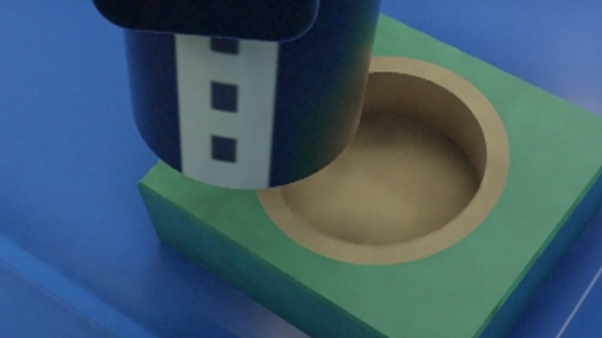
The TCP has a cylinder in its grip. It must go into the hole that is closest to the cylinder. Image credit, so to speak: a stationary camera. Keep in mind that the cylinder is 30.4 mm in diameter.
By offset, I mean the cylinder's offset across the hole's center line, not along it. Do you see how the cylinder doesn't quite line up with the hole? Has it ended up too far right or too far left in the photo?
It's ended up too far left.
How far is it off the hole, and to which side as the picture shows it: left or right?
17.3 mm to the left
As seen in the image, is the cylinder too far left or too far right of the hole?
Too far left
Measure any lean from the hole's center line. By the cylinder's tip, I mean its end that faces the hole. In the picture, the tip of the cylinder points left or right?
left
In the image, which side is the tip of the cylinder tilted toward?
Left
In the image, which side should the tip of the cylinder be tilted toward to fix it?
Right
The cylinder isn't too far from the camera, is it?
No, it isn't.
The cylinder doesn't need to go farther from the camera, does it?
Yes, it does.
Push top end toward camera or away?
toward
